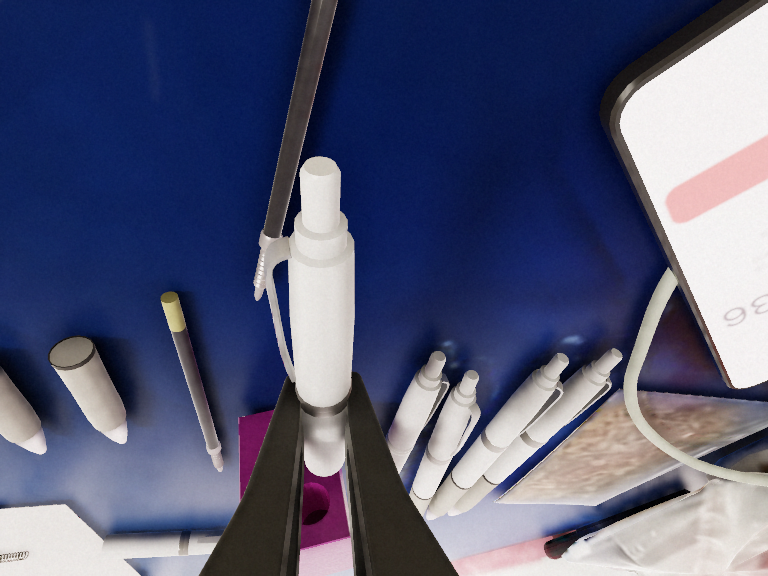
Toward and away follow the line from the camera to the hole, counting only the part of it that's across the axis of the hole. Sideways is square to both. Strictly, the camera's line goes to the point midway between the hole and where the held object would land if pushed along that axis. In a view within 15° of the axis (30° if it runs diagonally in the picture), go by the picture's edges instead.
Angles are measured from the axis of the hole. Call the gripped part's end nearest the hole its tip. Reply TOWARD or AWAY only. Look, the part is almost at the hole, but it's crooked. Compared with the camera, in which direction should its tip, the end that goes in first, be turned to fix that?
TOWARD
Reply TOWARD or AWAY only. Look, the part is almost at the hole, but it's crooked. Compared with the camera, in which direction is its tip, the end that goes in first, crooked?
AWAY
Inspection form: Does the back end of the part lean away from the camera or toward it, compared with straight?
The back end leans 6° toward the camera.
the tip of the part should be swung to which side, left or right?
right
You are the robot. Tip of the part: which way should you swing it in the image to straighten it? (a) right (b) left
a
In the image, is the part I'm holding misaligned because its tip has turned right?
No
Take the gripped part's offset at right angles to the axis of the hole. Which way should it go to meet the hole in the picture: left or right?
Left
